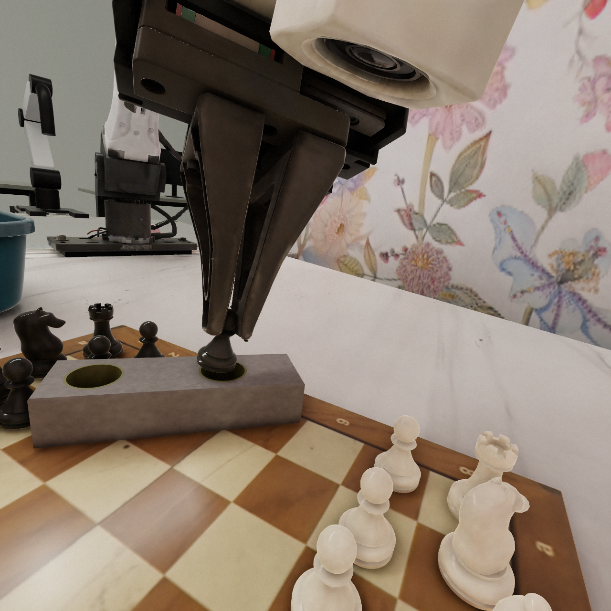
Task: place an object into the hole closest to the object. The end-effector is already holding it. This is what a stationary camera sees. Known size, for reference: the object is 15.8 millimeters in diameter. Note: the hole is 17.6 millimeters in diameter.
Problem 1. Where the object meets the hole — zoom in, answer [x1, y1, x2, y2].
[150, 270, 280, 400]
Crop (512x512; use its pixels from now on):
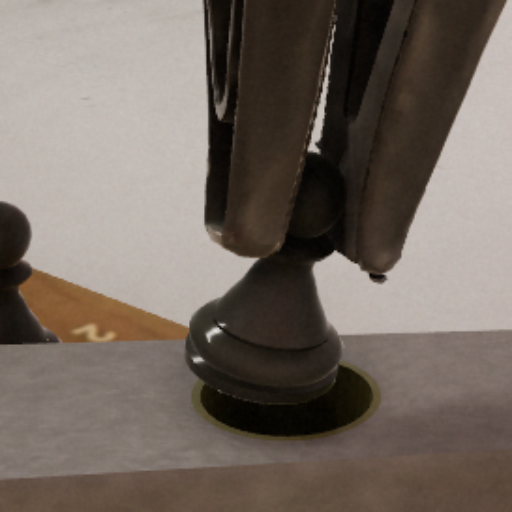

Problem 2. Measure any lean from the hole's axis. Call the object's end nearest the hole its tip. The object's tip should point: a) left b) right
b

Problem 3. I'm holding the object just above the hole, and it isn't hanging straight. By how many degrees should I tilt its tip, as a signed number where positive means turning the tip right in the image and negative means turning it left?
10°
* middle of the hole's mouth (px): [287, 393]
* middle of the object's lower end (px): [260, 366]
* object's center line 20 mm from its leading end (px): [304, 191]
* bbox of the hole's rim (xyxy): [200, 356, 372, 436]
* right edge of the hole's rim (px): [373, 394]
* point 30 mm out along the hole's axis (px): [301, 120]
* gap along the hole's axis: 3.0 mm
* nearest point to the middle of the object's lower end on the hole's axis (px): [289, 368]
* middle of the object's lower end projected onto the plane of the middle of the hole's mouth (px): [258, 391]
